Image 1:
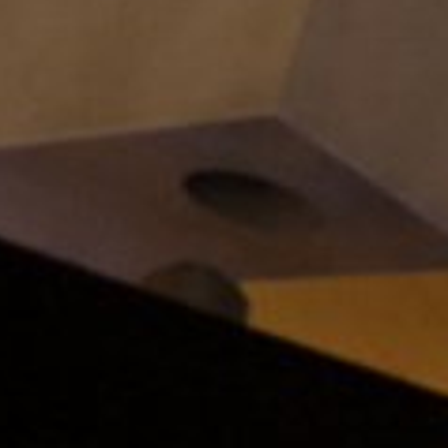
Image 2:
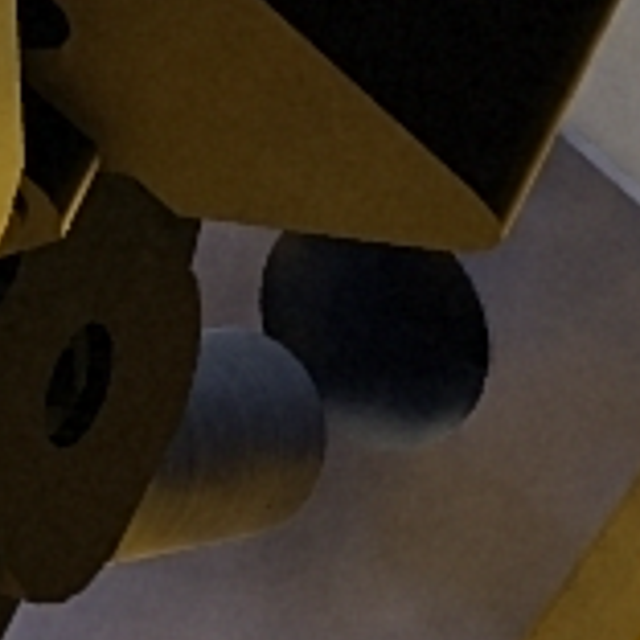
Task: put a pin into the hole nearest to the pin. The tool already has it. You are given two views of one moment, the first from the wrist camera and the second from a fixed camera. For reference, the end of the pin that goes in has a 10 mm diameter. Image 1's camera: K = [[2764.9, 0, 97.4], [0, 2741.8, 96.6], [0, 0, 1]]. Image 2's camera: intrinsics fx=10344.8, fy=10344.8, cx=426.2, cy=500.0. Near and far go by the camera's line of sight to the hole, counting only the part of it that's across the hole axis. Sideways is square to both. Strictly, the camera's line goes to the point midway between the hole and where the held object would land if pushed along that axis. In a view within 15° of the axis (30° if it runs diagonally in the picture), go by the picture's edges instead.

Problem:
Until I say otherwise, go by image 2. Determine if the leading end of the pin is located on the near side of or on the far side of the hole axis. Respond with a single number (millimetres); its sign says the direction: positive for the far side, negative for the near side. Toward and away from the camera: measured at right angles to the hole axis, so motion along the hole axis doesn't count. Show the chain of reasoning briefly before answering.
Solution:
Image 2: leading end at (248, 429), hole at (373, 325)
Image 1: leading end at (196, 286), hole at (254, 203)
Let g be the gap along the axis, d the offset away from image 2's camera, and s the offset downward in image 2
s ≈ 0.8 mm
In image 2 it looks 7.7 mm out along the axis: 0.6 g + 0.8 d = 7.7
In image 1 it looks 8.4 mm out along the axis: 0.94 g + 0.18 d + 0.3 s = 8.4
Solving: g = 8.0 mm, d = 3.6 mm
Answer: 3.6

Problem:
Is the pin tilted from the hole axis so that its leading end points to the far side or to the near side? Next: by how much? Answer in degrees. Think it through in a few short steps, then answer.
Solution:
Leading end at (248, 429)
10 mm back along its center line: (146, 447)
If it were straight, that would be at (139, 502)
The difference has a component of 31.0 px to the near side
At about 16.69 px/mm, that's 31.0 / 16.69 = 1.9 mm
Its tail end leans asin(1.9 / 10) = 11° that way, so its leading end points to the far side
Answer: far side, 11°

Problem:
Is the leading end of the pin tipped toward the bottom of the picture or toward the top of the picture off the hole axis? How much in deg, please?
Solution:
down, 11°
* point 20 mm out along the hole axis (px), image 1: (188, 415)
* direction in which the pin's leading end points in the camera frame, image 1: [0.22, -0.77, 0.60]
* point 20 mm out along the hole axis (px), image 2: (156, 469)
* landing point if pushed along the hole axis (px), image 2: (333, 373)
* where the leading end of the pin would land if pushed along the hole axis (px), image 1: (222, 204)
